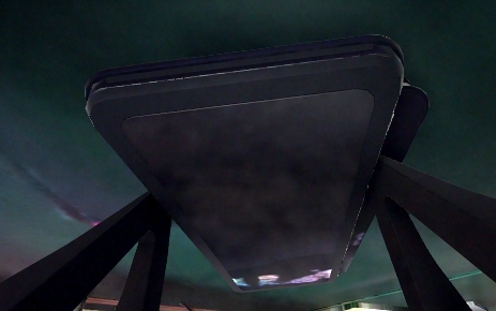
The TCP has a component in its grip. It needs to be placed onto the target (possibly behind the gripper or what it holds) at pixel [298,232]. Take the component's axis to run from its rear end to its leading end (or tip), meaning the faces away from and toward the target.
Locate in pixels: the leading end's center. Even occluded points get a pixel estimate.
(273, 225)
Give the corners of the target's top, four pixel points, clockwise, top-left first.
(161, 110), (445, 85), (345, 274), (249, 281)
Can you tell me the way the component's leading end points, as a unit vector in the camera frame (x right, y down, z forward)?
[-0.07, -0.77, 0.63]
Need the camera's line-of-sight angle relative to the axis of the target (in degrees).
65
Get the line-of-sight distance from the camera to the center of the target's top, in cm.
13.8 cm
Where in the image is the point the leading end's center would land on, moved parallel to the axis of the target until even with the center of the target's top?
(273, 220)
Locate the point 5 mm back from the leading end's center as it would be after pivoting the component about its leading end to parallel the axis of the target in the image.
(274, 235)
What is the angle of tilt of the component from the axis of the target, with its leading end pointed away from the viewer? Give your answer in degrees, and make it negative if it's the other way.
0
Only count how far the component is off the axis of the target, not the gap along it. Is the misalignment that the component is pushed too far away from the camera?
No
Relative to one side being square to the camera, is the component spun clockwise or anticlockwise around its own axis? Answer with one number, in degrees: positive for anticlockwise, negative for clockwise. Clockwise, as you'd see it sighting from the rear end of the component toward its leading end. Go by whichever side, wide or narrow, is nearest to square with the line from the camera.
+3
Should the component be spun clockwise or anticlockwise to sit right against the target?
clockwise
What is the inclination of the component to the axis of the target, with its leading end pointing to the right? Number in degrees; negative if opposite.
-1
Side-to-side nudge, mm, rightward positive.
12.3 mm
